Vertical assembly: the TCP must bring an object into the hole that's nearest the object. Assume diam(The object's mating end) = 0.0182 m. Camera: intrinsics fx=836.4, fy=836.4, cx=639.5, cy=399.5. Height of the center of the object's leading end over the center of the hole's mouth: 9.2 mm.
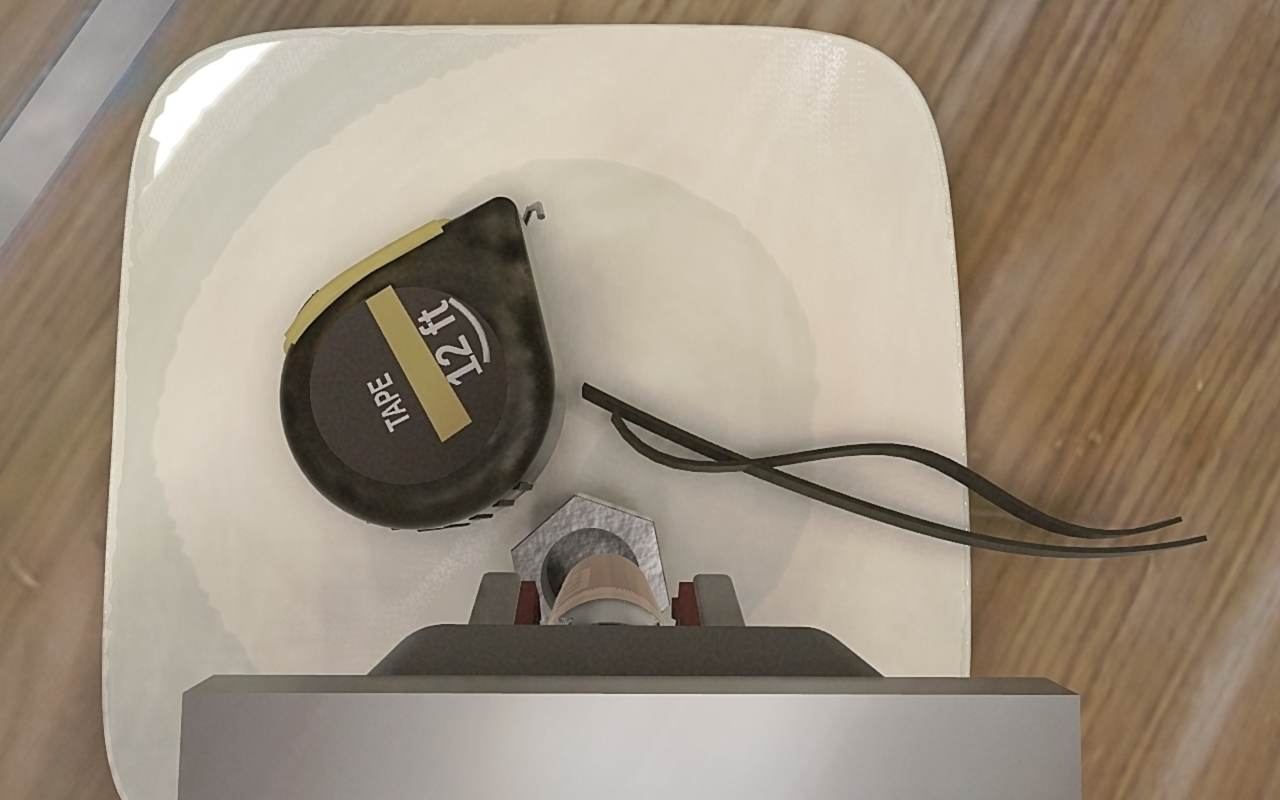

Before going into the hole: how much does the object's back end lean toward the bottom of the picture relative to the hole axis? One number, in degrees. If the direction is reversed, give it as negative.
1
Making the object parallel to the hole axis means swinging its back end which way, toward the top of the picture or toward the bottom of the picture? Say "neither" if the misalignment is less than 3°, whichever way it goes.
neither
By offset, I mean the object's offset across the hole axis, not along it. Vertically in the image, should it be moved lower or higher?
Higher
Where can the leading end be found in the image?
(605, 598)
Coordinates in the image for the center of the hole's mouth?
(590, 578)
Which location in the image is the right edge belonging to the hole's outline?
(640, 577)
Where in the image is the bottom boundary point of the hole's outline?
(590, 629)
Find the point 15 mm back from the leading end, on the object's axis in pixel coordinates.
(606, 611)
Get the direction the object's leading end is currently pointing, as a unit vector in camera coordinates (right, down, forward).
[-0.04, 0.08, 1.00]
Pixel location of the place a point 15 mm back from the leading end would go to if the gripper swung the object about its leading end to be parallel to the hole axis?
(605, 609)
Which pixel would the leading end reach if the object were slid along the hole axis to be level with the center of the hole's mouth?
(606, 592)
